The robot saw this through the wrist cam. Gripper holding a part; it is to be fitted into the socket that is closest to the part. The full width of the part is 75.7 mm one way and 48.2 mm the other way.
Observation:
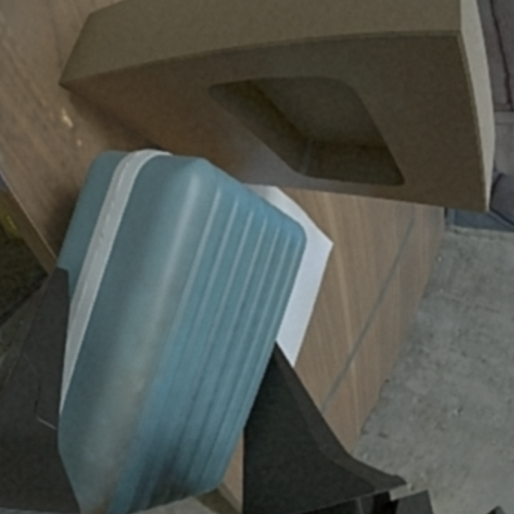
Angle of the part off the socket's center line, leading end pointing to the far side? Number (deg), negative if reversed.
-2.3
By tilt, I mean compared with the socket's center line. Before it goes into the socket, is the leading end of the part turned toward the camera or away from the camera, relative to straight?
toward
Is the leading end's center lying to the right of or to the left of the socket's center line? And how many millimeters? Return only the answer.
left, 30 mm
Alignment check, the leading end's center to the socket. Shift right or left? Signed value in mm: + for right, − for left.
+30
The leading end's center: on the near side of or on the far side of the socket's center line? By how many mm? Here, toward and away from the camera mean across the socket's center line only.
far side, 2 mm
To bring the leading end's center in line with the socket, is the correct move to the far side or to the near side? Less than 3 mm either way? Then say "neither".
neither
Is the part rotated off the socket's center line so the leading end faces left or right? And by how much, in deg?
right, 1.3°
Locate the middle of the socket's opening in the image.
(317,139)
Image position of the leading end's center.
(214,183)
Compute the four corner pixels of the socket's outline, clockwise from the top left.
(195,84), (345,73), (409,188), (300,177)
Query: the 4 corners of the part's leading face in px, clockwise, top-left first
(110,144), (199,149), (301,220), (222,205)
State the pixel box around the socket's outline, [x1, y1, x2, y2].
[195, 73, 409, 188]
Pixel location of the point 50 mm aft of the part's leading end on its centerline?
(167,325)
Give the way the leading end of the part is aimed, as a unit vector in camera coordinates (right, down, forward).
[0.31, -0.95, 0.03]
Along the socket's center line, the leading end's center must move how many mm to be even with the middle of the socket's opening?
25 mm
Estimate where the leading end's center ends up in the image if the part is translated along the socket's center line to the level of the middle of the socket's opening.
(233,118)
